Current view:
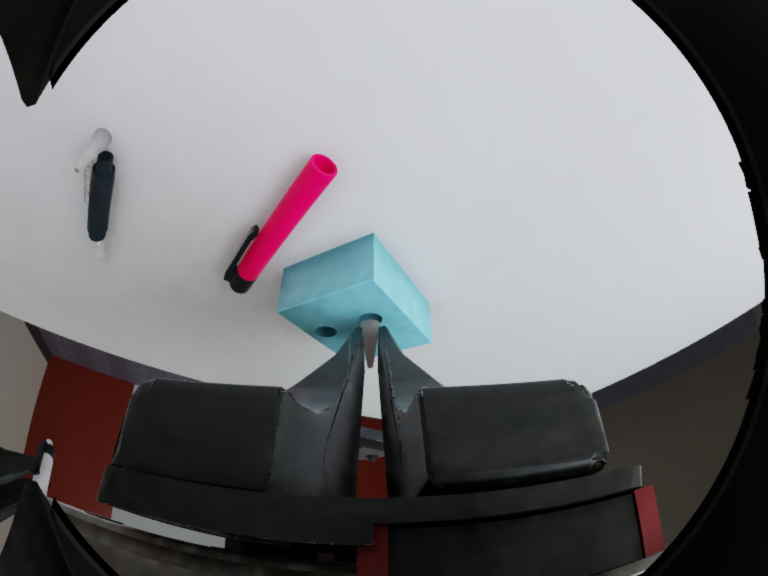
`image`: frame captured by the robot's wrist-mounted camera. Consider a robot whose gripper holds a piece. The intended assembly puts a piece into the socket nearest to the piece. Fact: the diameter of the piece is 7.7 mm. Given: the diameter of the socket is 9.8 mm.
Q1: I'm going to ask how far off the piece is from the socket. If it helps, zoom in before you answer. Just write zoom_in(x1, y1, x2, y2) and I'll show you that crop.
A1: zoom_in(320, 280, 420, 380)
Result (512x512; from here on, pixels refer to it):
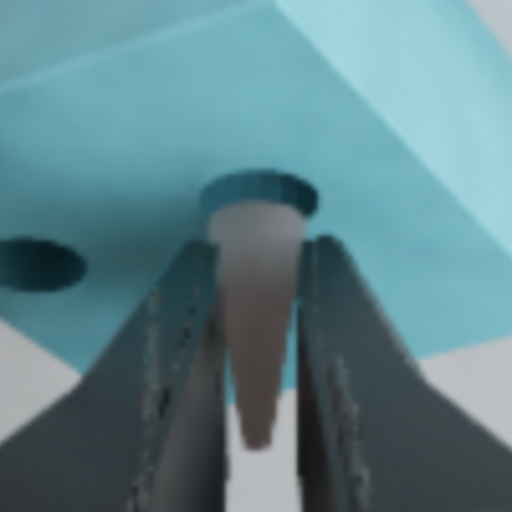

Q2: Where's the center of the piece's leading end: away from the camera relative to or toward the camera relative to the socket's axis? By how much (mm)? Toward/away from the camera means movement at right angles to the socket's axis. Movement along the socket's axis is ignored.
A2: 0.0 mm

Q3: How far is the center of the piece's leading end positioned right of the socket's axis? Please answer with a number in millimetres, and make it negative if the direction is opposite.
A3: -0.1

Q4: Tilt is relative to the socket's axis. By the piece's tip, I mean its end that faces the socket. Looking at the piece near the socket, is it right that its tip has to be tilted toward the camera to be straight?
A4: No

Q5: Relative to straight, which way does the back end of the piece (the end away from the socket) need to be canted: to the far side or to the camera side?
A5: Camera side
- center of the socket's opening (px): (258, 201)
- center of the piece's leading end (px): (257, 221)
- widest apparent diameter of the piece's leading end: 95 px
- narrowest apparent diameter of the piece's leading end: 39 px
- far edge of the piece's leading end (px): (257, 241)
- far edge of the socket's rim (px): (258, 232)
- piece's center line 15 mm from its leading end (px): (257, 398)
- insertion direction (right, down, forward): [-0.02, -0.82, 0.58]
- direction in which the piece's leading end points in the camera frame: [-0.02, -0.87, 0.49]
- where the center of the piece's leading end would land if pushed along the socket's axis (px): (257, 201)
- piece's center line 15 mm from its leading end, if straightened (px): (257, 391)
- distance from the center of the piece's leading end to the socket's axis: 0.1 mm
